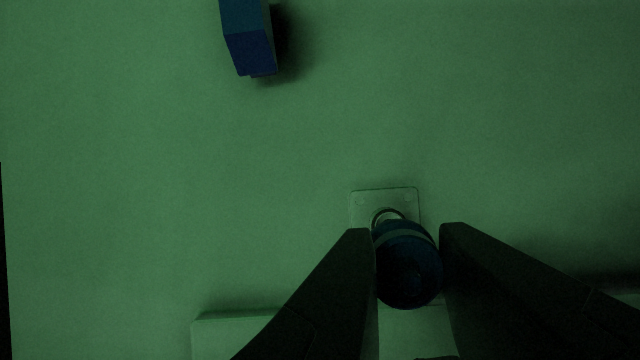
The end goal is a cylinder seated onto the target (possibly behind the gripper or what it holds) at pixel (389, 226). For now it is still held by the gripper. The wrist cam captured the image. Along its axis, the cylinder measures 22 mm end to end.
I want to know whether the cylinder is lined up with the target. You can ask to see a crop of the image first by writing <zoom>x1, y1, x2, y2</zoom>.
<zoom>310, 200, 460, 350</zoom>
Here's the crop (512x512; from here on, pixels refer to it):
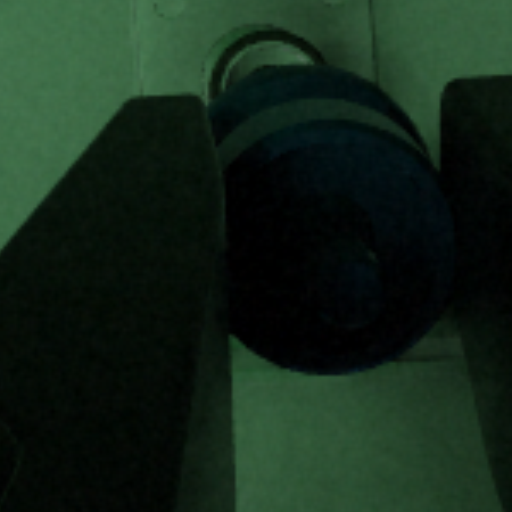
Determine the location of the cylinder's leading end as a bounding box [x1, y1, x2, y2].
[175, 61, 427, 304]
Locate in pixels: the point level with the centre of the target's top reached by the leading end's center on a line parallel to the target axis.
(278, 154)
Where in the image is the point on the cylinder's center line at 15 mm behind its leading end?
(331, 250)
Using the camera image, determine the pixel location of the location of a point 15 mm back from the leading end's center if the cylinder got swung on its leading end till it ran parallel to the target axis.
(325, 215)
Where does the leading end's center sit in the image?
(301, 183)
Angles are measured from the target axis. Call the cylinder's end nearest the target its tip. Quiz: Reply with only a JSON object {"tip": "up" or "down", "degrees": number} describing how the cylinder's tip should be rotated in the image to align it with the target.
{"tip": "down", "degrees": 6.9}
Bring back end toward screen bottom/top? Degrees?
Toward screen top, 6.9°
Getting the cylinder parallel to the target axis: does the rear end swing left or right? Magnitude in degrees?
1.1° left
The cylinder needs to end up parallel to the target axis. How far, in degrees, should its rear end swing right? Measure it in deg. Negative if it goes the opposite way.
-1.1
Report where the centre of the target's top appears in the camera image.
(271, 91)
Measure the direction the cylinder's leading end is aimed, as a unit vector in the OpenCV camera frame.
[0.03, -0.11, 0.99]
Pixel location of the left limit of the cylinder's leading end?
(174, 183)
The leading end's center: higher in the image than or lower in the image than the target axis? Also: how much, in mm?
4.2 mm lower
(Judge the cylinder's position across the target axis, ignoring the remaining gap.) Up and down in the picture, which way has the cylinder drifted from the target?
Down
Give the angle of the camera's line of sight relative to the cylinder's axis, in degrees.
14.3
